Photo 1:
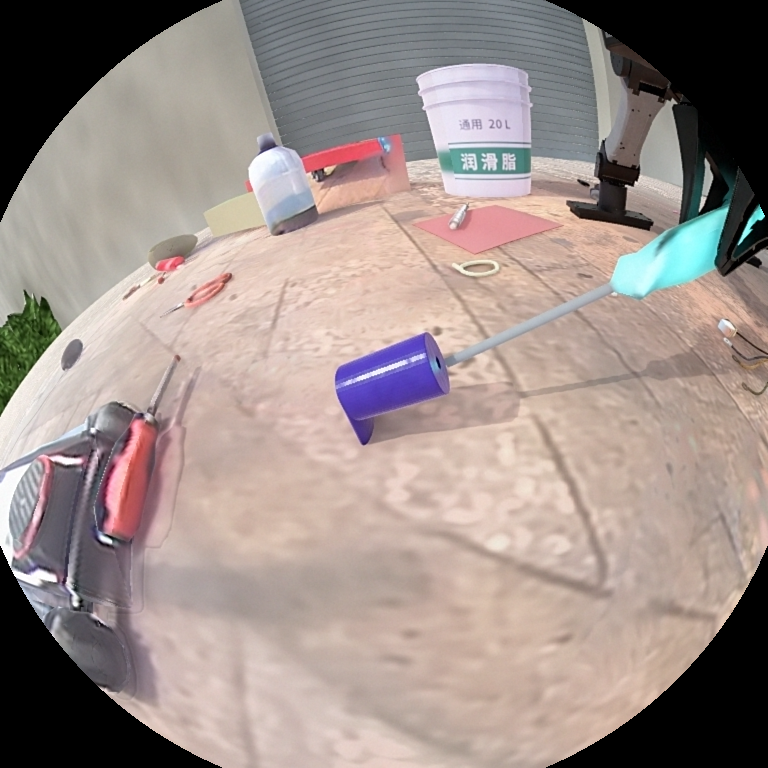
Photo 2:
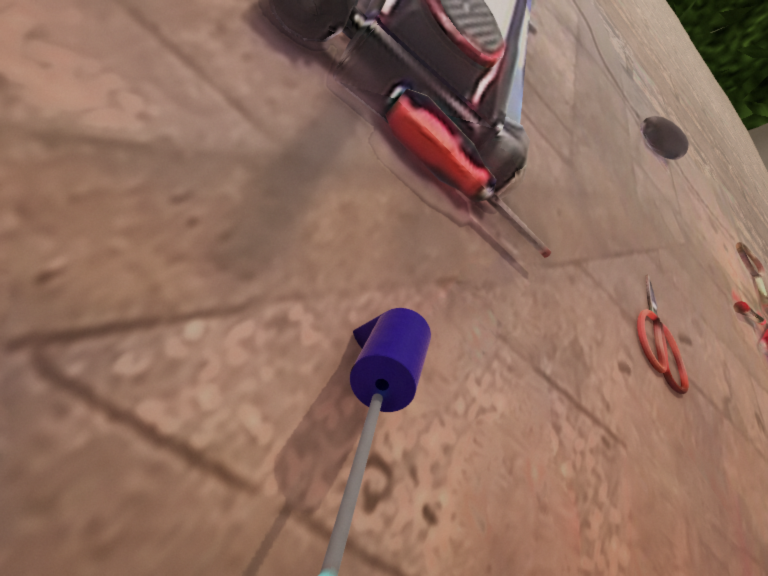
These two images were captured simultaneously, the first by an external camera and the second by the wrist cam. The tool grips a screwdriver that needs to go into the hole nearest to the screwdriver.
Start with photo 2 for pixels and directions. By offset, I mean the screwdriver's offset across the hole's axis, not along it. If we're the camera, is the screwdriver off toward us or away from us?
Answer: away from us
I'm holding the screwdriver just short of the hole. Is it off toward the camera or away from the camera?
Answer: It's off away from the camera.
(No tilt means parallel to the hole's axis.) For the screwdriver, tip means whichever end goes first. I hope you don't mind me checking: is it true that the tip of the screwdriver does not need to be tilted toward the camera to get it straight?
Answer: No
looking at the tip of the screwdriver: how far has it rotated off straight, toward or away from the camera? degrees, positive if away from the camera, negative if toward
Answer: +6°
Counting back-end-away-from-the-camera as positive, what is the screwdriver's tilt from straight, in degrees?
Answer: -6 degrees
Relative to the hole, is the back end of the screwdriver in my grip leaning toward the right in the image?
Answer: Yes
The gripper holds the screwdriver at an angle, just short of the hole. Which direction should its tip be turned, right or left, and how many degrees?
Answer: Right, 4 degrees
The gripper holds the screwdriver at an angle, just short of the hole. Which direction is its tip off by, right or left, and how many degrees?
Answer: Left, 4 degrees
